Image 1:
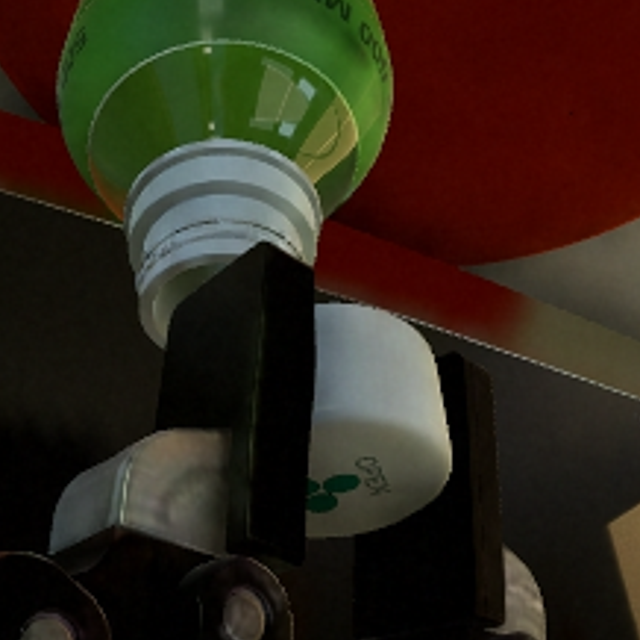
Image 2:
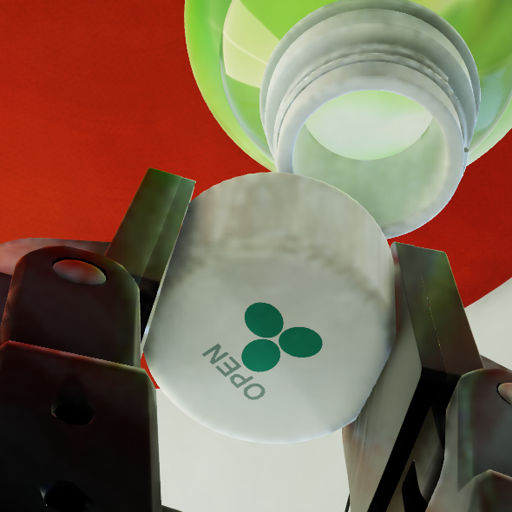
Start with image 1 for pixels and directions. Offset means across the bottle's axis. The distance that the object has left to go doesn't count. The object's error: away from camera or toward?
Toward the camera.
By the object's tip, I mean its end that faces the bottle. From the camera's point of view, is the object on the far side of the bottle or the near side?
The near side
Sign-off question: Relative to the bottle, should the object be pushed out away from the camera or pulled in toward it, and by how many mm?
Out away from the camera, 3.3 mm
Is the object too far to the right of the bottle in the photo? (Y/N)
Y
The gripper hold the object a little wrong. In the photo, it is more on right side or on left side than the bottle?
Right side
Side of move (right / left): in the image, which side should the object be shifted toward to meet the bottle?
Left
